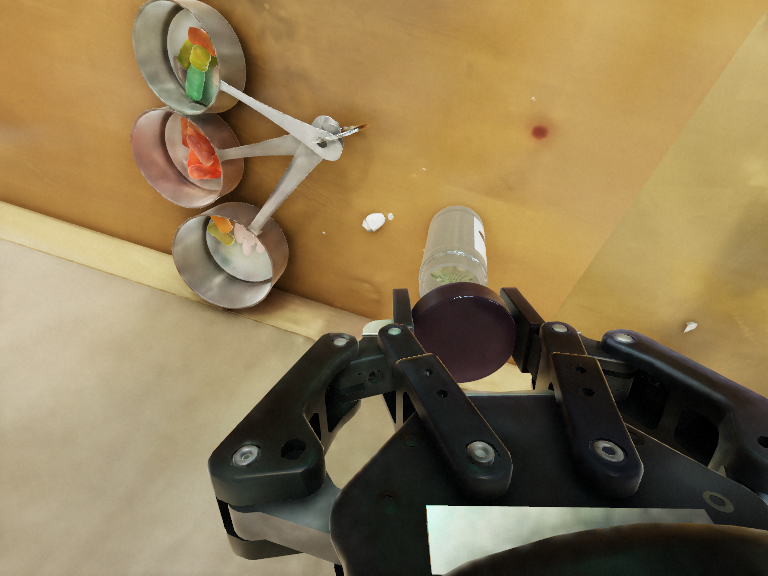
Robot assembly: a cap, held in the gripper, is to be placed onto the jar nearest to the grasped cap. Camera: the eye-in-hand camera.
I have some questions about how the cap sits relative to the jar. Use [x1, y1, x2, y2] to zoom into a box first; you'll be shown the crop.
[350, 180, 580, 410]
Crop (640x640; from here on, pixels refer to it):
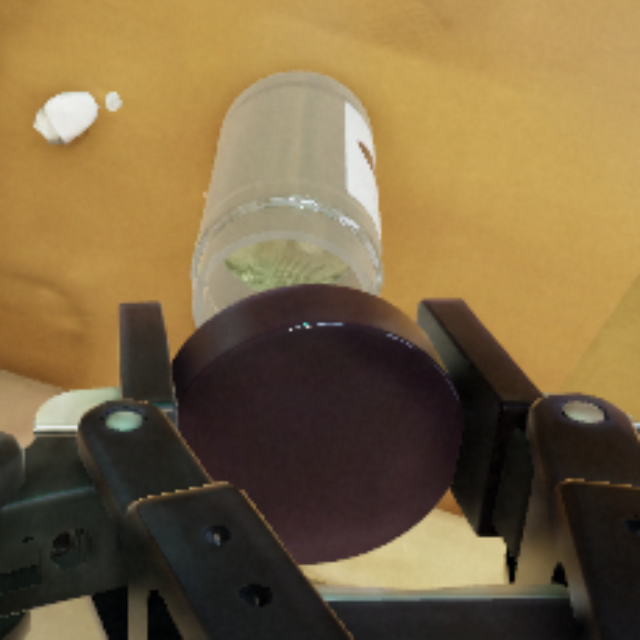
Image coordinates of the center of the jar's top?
[282, 309]
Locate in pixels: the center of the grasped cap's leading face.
[299, 407]
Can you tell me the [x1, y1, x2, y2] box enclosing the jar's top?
[192, 230, 376, 381]
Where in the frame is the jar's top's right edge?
[377, 315]
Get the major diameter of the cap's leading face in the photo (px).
287
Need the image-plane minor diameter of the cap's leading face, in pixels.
231
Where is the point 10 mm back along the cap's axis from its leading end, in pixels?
[311, 446]
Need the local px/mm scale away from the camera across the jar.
3.9
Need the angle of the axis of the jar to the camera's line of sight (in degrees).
34
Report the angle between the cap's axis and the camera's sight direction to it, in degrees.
36
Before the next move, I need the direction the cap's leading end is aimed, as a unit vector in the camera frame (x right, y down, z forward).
[0.01, -0.48, 0.88]
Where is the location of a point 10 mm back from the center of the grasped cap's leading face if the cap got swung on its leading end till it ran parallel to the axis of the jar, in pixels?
[297, 450]
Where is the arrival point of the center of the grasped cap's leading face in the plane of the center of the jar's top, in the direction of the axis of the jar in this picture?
[306, 235]
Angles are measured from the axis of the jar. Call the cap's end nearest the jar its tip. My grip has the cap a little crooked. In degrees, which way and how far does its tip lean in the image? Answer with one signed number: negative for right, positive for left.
11°
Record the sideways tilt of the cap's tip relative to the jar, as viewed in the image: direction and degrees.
Left, 11°
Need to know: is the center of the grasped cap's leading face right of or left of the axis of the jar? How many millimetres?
3.9 mm right
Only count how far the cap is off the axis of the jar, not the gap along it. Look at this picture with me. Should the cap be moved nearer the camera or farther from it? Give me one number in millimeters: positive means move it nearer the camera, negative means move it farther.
-18.3 mm
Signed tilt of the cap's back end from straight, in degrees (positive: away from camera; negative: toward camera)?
-5°
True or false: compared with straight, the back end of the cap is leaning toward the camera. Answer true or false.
true
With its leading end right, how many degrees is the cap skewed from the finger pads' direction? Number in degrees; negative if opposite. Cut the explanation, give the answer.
0
